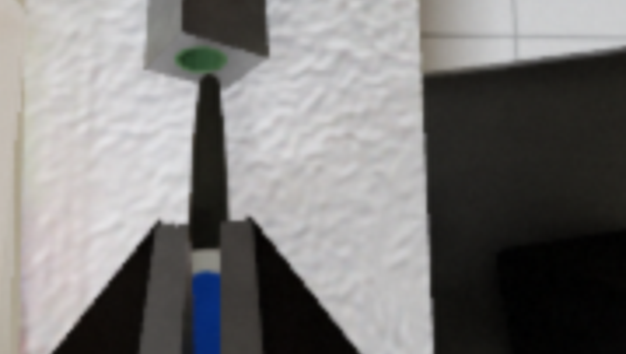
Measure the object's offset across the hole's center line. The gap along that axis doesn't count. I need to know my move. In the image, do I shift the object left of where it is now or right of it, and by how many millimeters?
Left of it, 2.0 mm
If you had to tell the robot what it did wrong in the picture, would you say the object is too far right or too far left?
I'd say it's too far right.
